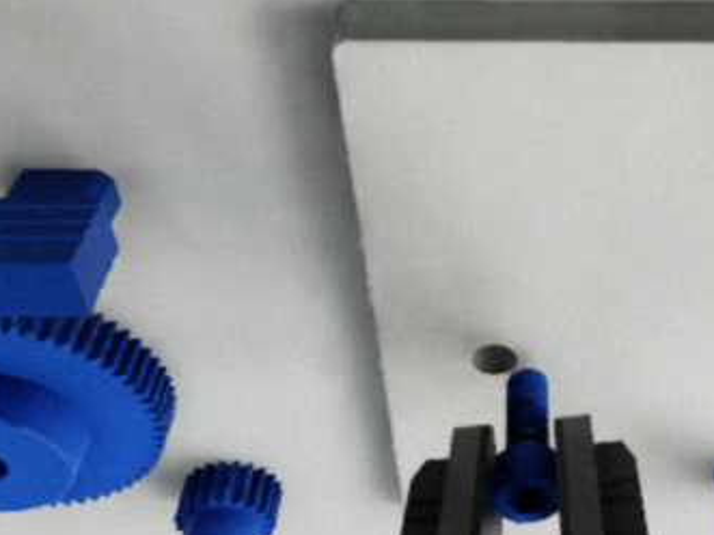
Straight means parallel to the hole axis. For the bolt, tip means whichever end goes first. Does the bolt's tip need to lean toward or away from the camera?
It needs to lean toward the camera.

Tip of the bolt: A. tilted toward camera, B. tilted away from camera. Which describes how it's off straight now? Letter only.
B

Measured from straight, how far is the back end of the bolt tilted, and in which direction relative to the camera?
5°, toward the camera

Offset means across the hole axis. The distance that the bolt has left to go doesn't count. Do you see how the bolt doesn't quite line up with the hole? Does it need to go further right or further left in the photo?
It needs to go further left.

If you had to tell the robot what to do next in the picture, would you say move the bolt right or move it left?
I'd say move it left.

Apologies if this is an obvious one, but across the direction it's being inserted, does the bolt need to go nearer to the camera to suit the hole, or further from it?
nearer

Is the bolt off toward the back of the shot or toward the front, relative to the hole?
Toward the back
